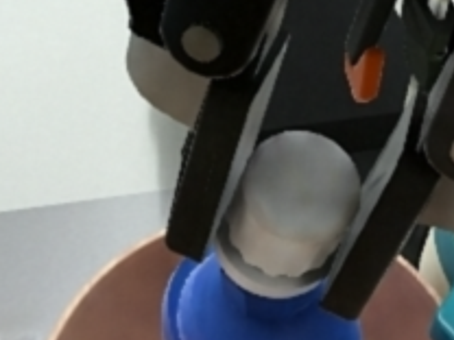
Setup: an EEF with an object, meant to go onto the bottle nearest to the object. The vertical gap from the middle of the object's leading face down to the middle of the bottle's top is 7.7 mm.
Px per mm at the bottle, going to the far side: 4.1
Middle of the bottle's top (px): x=269, y=256
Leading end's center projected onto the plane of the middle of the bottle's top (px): x=276, y=259

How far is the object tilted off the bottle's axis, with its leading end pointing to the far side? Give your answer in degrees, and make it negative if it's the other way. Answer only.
18

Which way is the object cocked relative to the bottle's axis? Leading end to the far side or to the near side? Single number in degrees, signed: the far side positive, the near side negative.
18
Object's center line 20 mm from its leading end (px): x=298, y=195
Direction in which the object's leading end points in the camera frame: [-0.26, 0.34, 0.90]
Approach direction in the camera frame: [-0.07, 0.62, 0.78]

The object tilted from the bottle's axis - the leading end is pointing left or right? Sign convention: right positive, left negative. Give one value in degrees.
-10

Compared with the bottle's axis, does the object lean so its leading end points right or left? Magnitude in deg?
Left, 10°
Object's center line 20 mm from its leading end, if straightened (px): x=277, y=162
